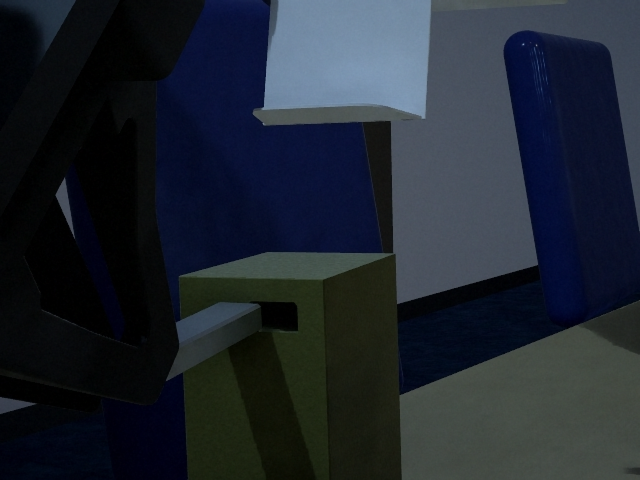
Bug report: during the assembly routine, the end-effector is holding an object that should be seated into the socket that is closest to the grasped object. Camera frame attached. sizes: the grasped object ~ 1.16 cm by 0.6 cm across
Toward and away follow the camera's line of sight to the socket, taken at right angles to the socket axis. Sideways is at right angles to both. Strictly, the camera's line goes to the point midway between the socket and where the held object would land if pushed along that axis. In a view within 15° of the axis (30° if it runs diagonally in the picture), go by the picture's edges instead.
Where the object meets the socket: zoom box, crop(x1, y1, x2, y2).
crop(180, 230, 350, 400)
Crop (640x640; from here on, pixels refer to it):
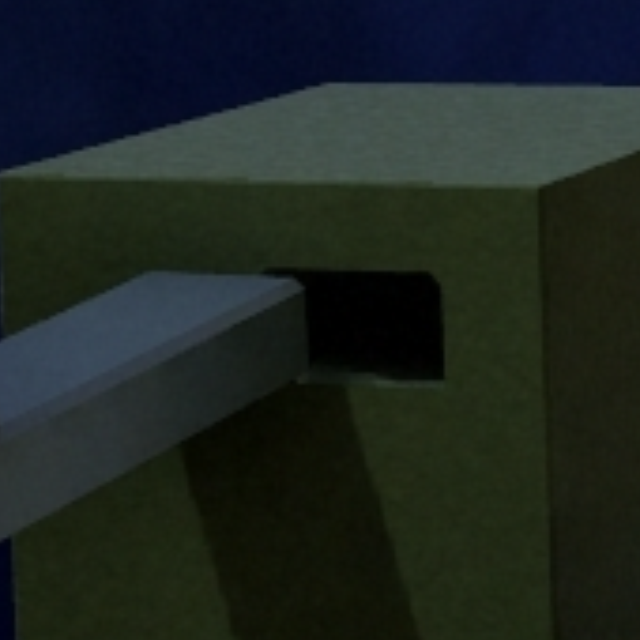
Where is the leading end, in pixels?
(224, 320)
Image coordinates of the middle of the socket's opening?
(348, 327)
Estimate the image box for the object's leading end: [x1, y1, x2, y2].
[140, 271, 309, 371]
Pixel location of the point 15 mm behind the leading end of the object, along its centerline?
(114, 376)
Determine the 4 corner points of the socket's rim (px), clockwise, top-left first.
(254, 267), (441, 272), (445, 388), (258, 381)
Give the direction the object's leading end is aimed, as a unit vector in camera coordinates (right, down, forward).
[0.38, -0.16, 0.91]
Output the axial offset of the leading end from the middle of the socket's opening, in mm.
1.0 mm
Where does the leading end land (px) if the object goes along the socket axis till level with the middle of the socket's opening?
(230, 318)
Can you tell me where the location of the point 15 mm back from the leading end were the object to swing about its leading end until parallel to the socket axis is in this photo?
(114, 361)
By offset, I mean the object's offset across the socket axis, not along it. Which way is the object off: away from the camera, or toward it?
away
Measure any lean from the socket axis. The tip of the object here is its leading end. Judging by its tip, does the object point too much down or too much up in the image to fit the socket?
up
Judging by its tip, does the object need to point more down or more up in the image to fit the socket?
down
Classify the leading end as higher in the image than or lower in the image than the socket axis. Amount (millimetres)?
higher, 3.2 mm
